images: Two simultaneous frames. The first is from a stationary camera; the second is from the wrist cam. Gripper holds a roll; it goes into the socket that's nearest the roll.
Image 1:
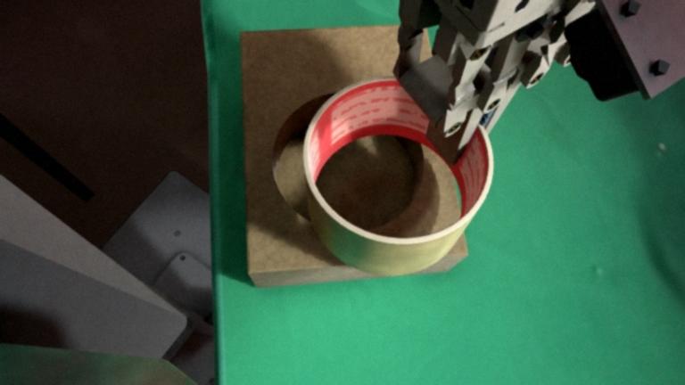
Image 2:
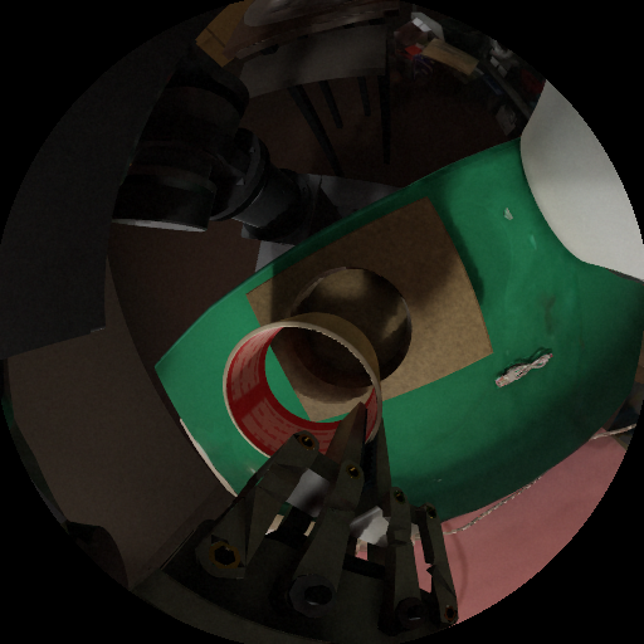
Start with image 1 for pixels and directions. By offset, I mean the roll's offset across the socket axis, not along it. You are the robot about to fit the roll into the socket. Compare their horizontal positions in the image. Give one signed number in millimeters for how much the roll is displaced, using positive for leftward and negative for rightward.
-25.3 mm
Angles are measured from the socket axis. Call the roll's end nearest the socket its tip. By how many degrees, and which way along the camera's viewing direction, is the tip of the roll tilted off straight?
4° toward the camera
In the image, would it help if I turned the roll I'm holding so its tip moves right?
No
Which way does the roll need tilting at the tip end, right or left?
Left
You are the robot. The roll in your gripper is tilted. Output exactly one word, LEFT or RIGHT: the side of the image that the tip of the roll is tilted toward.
RIGHT
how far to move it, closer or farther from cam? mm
farther, 21.2 mm
